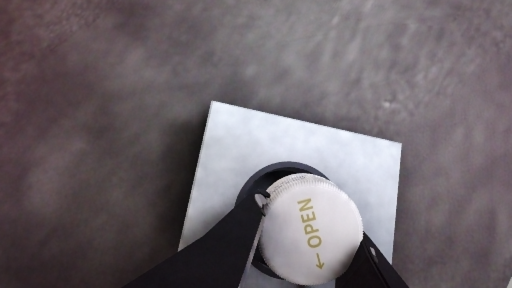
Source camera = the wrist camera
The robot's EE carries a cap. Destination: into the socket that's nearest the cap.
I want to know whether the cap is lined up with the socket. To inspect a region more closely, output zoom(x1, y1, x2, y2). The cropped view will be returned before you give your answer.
zoom(210, 78, 420, 288)
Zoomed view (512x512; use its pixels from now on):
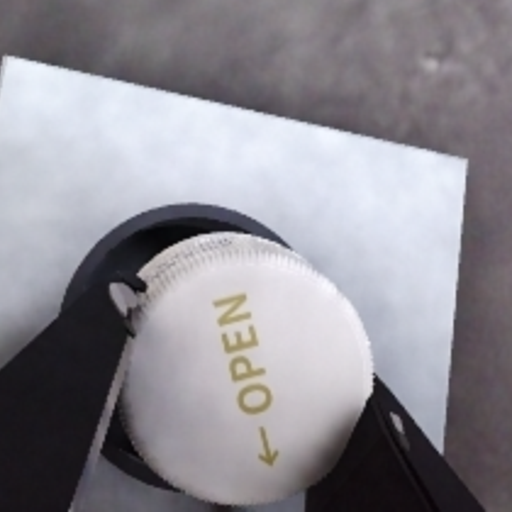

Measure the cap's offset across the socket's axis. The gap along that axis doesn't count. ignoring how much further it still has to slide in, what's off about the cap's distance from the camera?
it's too far

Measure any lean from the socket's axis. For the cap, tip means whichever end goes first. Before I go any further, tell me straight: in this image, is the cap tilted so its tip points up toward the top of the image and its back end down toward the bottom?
Yes

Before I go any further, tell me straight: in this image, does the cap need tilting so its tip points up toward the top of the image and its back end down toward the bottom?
No

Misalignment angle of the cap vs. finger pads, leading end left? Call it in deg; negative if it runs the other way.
-1

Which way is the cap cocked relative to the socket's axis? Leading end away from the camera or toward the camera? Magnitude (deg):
6° away

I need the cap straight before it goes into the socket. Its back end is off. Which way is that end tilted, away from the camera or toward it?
Toward the camera.
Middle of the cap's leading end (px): (224, 344)
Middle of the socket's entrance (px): (197, 343)
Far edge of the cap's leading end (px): (336, 355)
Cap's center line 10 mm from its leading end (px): (238, 368)
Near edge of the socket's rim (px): (70, 335)
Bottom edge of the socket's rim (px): (191, 477)
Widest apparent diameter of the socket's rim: 260 px
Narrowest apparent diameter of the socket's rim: 245 px
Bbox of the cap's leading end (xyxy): [110, 231, 336, 456]
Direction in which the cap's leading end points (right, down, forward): [-0.04, -0.06, 1.00]

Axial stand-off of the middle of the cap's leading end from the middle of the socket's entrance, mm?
Can't tell exactly when looking along the axis: probably 0 to 8 mm. A side view would help.
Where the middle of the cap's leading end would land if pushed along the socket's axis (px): (213, 344)
